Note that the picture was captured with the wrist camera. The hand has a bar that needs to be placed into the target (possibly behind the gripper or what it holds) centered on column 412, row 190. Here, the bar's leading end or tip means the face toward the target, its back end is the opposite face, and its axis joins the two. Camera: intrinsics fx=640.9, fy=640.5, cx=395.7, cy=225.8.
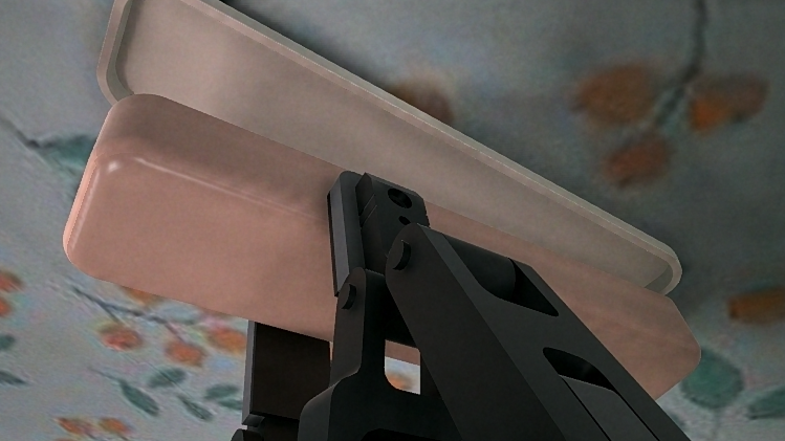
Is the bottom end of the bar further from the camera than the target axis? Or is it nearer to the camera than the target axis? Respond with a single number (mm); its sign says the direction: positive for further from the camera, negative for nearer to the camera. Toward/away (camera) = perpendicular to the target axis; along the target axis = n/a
9.9

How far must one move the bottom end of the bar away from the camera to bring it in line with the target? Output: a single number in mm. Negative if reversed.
-9.9

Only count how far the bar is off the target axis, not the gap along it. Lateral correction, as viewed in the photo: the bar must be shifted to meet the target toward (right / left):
Left

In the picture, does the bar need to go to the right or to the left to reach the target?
It needs to go to the left.

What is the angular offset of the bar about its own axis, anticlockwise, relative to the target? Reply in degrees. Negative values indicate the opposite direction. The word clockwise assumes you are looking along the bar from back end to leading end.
-1

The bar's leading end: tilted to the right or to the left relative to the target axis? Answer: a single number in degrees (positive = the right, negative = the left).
-13

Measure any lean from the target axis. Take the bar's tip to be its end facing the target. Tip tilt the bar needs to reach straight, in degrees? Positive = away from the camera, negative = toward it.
-4°

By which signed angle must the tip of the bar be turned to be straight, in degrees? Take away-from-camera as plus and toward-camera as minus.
-4°
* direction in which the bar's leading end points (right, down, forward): [-0.12, -0.65, 0.75]
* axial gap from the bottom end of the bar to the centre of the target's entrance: 22.7 mm
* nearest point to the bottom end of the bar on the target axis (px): (405, 239)
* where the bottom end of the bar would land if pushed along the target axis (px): (429, 214)
